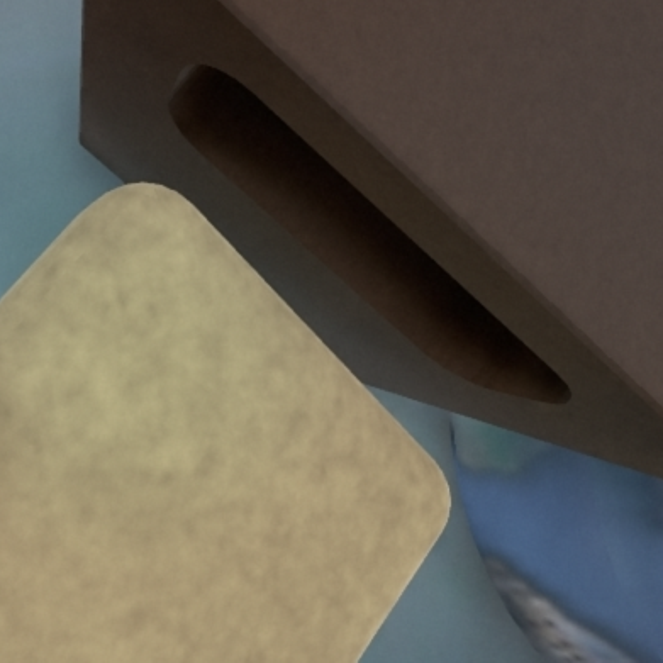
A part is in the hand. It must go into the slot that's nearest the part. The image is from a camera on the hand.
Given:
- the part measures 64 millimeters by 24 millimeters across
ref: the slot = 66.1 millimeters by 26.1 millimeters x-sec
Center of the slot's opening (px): (354, 248)
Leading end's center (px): (291, 334)
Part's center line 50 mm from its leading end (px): (50, 644)
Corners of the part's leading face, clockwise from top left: (125, 197), (172, 167), (461, 476), (370, 446)
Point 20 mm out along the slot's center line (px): (262, 359)
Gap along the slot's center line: 15 mm
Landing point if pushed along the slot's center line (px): (359, 251)
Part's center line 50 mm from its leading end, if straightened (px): (58, 616)
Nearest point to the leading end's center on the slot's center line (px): (286, 330)
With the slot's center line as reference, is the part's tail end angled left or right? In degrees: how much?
Right, 1°
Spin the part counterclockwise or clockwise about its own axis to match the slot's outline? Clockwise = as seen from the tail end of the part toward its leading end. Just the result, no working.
Counterclockwise
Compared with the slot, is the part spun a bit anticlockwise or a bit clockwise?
clockwise
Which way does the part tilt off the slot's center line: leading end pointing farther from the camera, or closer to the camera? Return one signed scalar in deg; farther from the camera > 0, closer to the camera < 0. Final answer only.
10
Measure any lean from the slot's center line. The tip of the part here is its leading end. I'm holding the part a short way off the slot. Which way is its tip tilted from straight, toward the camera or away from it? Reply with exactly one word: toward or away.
away
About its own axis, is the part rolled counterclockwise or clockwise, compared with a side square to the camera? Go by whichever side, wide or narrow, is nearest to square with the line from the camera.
Clockwise
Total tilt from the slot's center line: 10°
